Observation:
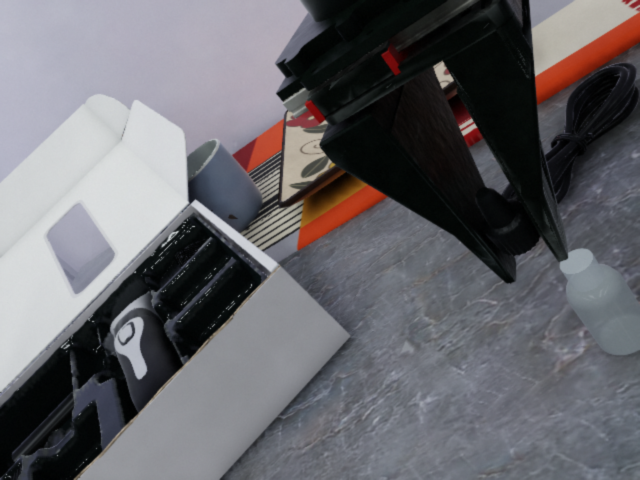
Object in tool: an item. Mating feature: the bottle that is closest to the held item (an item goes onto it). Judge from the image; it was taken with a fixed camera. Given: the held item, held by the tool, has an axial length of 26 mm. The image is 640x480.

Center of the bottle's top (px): (575, 261)
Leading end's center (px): (519, 236)
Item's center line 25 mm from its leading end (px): (483, 193)
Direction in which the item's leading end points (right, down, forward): [0.64, 0.52, 0.57]
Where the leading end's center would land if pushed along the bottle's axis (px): (551, 281)
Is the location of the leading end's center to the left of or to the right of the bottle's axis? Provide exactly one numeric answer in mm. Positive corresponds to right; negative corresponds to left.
-10.5
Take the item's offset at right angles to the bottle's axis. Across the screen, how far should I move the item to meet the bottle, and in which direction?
10.5 mm to the right
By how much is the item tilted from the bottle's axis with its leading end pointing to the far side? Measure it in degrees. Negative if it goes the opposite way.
11
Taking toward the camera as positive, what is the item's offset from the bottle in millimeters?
2.4 mm
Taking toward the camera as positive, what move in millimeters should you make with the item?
-2.4 mm
